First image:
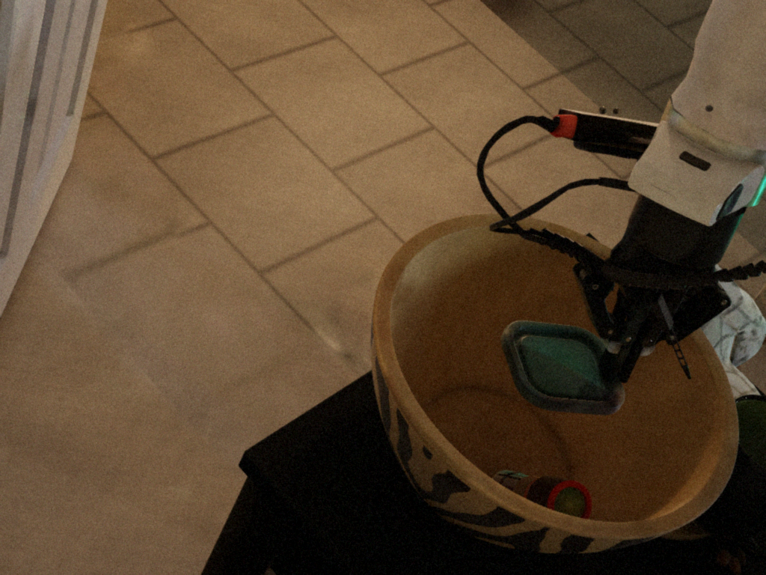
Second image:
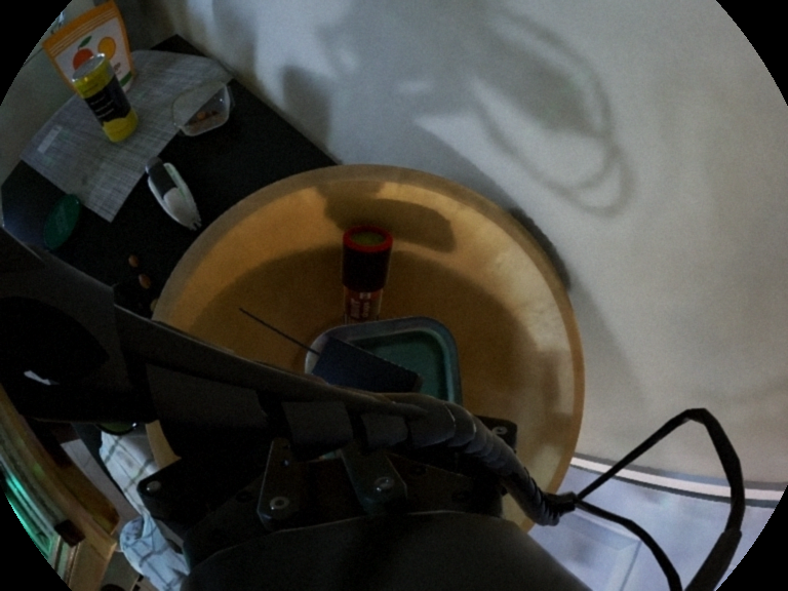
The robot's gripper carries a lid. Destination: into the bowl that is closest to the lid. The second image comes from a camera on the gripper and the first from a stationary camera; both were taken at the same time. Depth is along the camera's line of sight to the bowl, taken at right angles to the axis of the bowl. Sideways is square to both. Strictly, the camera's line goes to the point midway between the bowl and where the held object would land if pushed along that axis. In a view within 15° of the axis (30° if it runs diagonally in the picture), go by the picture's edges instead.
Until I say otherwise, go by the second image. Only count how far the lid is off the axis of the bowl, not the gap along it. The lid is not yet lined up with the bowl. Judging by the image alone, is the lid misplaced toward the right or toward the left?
Toward the left
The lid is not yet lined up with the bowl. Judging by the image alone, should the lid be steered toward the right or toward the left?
Toward the right
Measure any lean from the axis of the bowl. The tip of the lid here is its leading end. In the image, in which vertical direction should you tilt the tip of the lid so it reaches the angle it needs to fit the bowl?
Down
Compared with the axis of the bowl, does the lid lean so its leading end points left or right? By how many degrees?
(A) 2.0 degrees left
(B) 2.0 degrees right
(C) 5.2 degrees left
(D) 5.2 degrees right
A
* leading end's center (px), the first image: (560, 369)
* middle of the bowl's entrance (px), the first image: (530, 405)
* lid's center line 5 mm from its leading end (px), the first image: (563, 365)
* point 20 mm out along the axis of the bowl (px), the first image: (540, 391)
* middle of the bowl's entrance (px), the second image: (377, 389)
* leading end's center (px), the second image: (388, 396)
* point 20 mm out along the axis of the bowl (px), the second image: (382, 392)
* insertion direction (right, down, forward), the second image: [-0.25, 0.22, 0.94]
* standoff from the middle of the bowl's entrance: 51 mm
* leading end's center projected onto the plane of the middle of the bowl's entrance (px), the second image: (372, 389)
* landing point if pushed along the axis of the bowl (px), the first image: (534, 406)
